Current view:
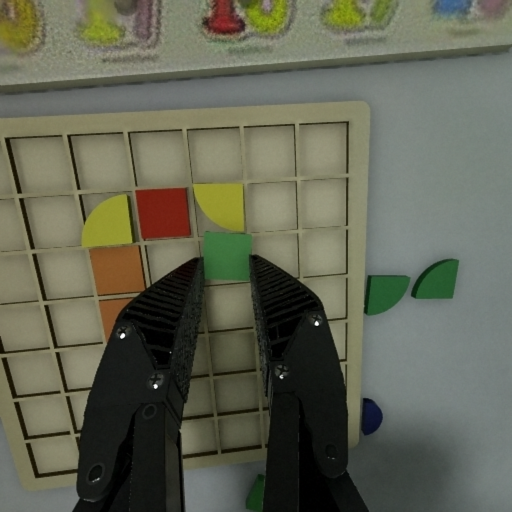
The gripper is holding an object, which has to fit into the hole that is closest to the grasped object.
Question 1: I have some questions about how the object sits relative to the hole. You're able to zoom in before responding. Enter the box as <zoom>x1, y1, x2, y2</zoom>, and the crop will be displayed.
<zoom>170, 200, 300, 330</zoom>
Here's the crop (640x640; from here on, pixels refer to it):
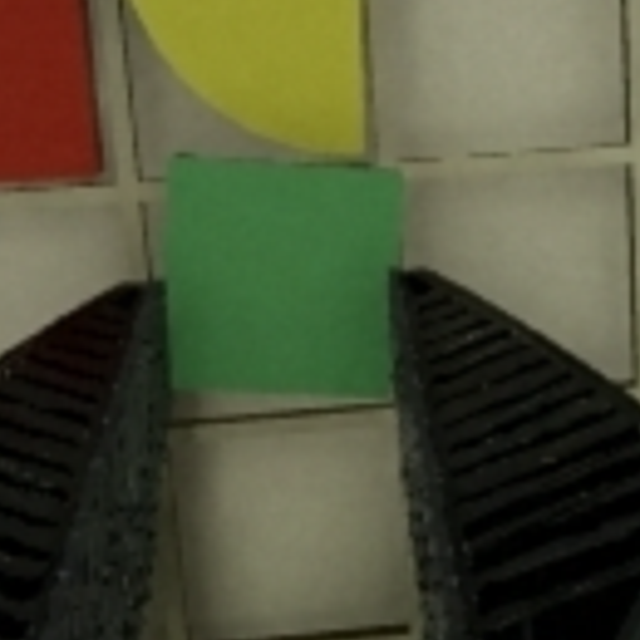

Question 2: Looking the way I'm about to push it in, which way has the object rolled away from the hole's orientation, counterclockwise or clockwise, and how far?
Clockwise, 8°.

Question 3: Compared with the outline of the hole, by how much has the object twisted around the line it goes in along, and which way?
Clockwise, 8°.

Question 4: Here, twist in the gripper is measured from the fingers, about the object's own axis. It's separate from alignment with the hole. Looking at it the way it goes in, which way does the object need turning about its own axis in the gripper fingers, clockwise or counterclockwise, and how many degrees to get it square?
6° counterclockwise

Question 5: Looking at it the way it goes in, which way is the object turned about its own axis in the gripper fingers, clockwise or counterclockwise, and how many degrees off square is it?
6° clockwise

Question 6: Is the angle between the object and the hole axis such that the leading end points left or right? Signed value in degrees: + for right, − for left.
1

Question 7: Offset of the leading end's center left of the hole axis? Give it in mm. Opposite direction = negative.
-1.6

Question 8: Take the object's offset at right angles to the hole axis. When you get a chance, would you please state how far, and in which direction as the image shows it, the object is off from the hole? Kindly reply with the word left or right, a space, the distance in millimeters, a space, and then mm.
right 1.6 mm

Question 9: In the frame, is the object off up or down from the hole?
up

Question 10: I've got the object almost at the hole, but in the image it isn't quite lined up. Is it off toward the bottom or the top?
top

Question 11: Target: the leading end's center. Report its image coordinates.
(283, 274)

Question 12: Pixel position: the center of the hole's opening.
(270, 307)

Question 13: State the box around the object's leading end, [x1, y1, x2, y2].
[165, 153, 403, 389]

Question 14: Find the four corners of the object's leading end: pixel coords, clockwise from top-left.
(173, 153), (403, 168), (388, 389), (165, 377)

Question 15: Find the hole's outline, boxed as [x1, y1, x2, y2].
[138, 181, 397, 429]

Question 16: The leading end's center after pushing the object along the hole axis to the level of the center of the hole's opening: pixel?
(283, 271)

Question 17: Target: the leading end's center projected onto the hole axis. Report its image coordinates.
(270, 310)
